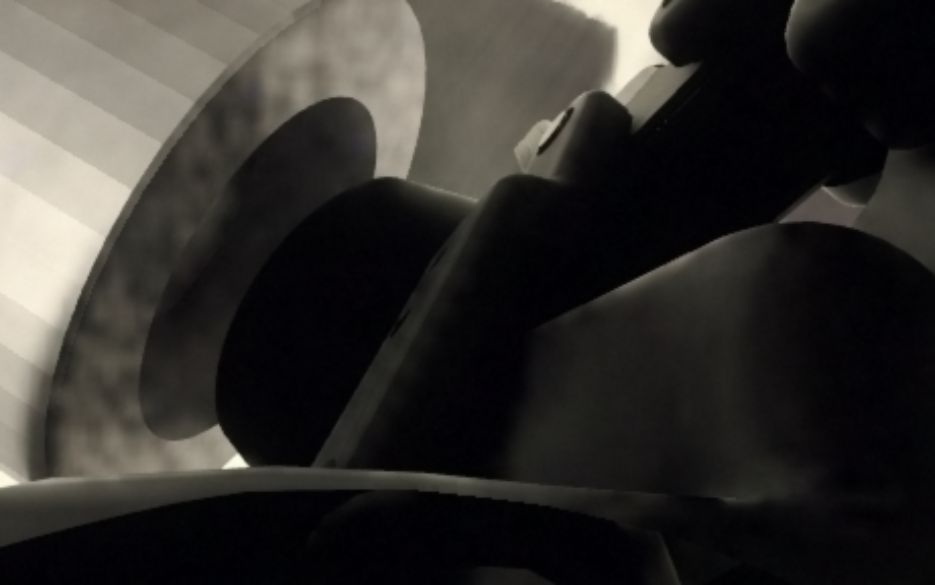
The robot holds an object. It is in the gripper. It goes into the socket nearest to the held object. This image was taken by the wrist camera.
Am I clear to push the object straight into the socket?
No. Tilt the object's tail end 3° toward the top of the picture and 11° away from the viewer, pivoting on its leading end. Shift the object 0.9 mm toward the top of the picture and 3.4 mm toward the viewer. Then push it straight in.
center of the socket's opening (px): [270, 275]
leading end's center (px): [327, 316]
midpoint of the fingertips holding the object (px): [447, 333]
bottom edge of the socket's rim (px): [171, 440]
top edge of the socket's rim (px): [369, 111]
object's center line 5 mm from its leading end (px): [352, 332]
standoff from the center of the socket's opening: 9.8 mm
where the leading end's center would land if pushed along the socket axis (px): [274, 284]
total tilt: 11°
